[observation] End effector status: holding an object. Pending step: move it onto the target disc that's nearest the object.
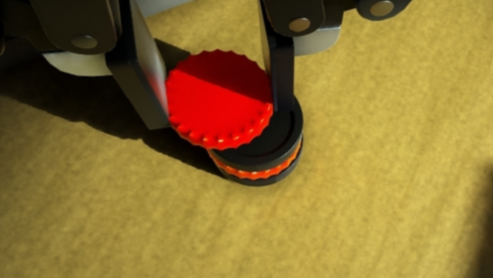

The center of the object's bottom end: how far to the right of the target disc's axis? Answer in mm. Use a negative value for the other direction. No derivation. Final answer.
-8.6

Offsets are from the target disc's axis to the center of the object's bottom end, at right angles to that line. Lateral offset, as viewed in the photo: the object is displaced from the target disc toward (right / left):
Left

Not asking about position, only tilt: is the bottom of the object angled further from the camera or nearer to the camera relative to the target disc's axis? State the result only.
nearer

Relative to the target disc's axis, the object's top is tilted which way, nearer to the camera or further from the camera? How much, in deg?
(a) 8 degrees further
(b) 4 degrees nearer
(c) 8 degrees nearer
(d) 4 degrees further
d

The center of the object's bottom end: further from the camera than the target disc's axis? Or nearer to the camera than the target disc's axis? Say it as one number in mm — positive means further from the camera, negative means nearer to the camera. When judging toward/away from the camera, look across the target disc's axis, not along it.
4.7

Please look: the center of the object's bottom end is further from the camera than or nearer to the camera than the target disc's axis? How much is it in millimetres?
further, 4.7 mm
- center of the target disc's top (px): (252, 118)
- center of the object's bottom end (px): (221, 104)
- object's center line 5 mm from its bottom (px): (218, 95)
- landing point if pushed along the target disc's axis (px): (222, 108)
